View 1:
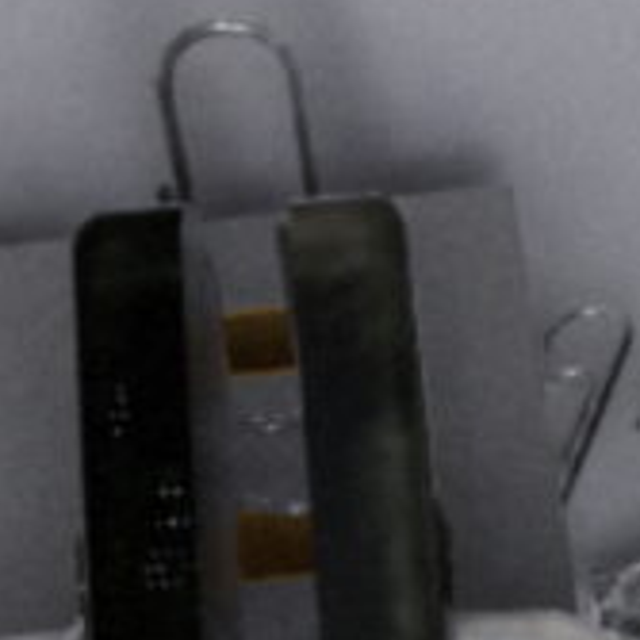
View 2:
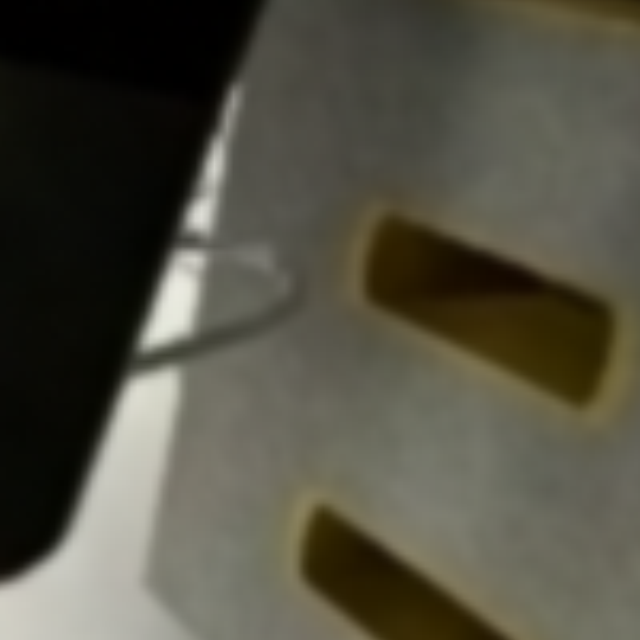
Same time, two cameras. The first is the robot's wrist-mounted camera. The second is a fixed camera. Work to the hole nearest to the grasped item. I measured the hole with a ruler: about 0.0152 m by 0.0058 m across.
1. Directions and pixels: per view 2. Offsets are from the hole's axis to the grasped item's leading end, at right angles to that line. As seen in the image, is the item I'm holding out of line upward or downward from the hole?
upward

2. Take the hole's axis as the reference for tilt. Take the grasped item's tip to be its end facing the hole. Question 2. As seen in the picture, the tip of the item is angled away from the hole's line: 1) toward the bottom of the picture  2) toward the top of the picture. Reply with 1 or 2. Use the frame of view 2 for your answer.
2

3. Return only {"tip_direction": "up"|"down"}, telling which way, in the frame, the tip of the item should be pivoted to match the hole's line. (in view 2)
{"tip_direction": "down"}

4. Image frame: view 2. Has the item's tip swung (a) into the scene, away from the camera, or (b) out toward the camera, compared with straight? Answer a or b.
b

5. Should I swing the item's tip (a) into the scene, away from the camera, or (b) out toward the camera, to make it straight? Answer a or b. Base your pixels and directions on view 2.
a
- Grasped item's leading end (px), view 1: (299, 513)
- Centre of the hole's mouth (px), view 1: (306, 540)
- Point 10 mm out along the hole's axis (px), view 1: (292, 496)
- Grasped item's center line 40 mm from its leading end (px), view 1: (228, 132)
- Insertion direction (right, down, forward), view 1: [0.08, 0.59, 0.80]
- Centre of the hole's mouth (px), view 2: (476, 301)
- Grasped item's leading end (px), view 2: (284, 257)
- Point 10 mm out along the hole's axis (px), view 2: (328, 308)
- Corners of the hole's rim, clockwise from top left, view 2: (378, 205), (624, 306), (593, 416), (357, 297)
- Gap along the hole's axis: 12.9 mm
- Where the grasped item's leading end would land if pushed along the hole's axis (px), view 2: (477, 251)
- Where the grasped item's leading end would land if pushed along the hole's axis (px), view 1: (316, 568)
